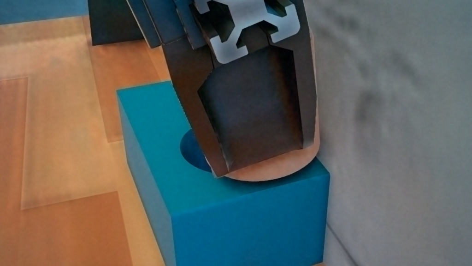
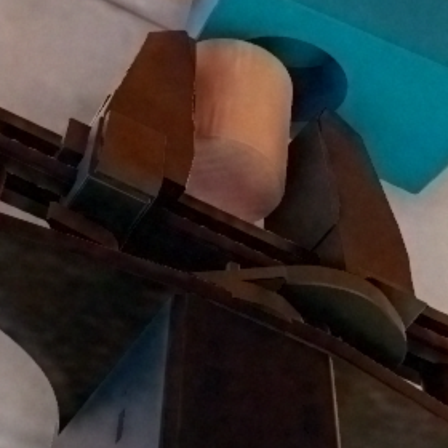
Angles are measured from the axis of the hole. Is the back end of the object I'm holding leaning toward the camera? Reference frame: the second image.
Yes.
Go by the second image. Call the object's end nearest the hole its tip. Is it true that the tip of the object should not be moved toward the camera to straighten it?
No
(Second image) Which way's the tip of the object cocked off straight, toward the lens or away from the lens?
Away
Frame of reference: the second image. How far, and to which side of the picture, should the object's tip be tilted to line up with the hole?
3° to the right
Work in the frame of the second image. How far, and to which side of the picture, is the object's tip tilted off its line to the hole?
3° to the left
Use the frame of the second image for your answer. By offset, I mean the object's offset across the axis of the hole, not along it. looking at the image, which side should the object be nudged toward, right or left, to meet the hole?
right
